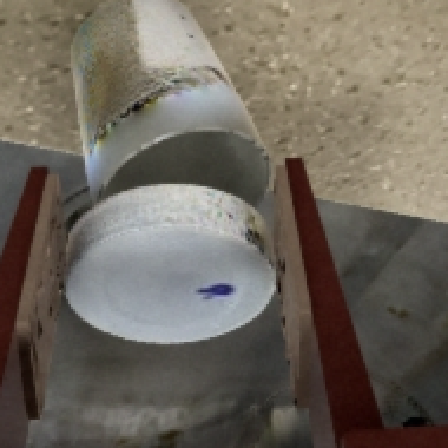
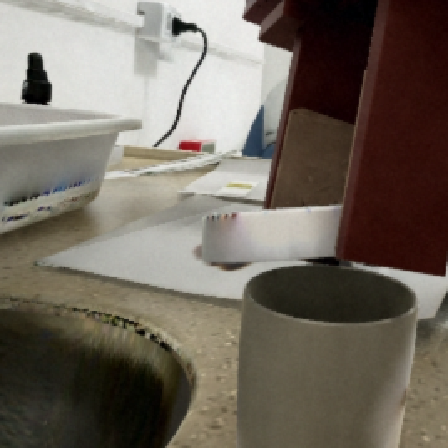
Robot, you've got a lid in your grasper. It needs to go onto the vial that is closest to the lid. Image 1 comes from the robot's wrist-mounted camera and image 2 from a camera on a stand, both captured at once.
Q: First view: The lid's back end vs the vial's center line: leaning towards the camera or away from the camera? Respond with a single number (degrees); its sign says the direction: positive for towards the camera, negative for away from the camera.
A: -1

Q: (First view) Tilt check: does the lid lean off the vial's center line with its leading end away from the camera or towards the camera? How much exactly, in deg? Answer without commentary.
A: 1° towards

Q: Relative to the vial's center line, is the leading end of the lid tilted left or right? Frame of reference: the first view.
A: right

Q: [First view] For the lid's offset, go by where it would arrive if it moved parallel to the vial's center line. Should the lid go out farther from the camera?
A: No

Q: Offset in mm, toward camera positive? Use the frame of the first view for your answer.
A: -5.3 mm

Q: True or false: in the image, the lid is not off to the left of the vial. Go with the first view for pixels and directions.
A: False

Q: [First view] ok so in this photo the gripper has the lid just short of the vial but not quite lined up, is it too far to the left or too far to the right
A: too far to the left
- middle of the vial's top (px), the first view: (186, 195)
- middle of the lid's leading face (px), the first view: (170, 247)
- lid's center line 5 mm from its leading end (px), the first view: (170, 268)
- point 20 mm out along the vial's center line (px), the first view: (212, 273)
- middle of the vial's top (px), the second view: (332, 289)
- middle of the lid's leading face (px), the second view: (300, 252)
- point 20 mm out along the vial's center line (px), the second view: (341, 201)
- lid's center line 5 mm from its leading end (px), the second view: (300, 230)
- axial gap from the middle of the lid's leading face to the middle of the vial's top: 7.1 mm
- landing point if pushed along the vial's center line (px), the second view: (297, 283)
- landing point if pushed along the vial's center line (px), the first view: (162, 220)

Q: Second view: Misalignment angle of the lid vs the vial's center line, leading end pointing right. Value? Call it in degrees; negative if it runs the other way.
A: 8

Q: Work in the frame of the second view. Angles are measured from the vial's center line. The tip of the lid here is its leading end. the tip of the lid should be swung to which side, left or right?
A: left
